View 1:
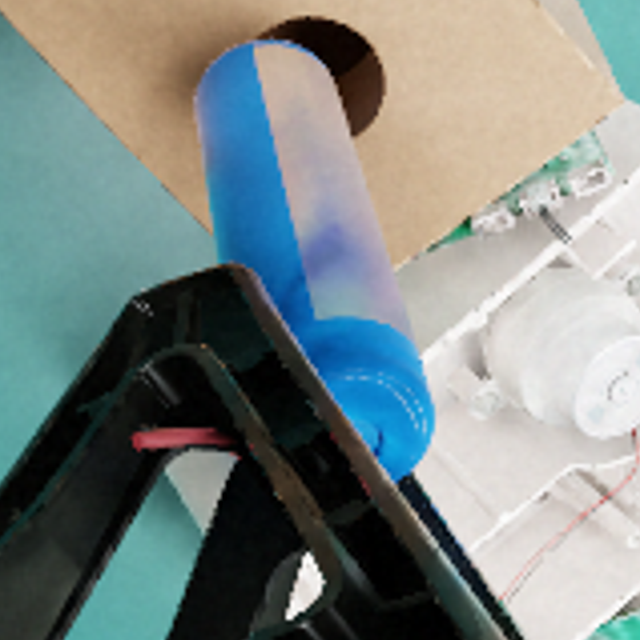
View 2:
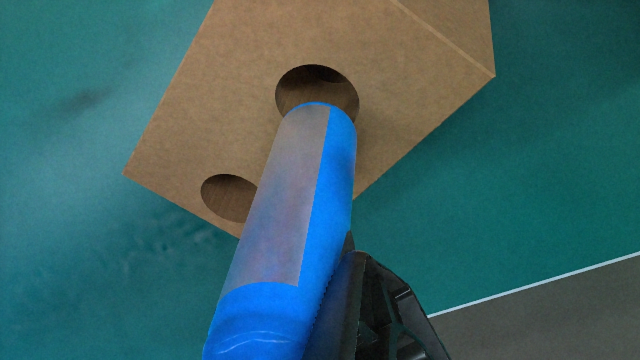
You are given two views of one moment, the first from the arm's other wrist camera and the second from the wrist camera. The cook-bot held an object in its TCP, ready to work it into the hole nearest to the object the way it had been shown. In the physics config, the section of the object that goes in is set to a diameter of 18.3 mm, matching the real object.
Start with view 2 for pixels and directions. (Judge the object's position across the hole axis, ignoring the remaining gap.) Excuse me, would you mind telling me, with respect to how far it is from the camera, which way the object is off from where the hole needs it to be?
Too far from the camera
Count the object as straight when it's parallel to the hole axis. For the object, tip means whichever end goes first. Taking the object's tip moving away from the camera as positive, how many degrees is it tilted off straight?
11°
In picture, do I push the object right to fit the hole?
No
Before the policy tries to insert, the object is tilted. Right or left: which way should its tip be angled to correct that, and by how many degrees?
Right, 2 degrees
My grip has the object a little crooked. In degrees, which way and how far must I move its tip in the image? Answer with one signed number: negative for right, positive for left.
-2°
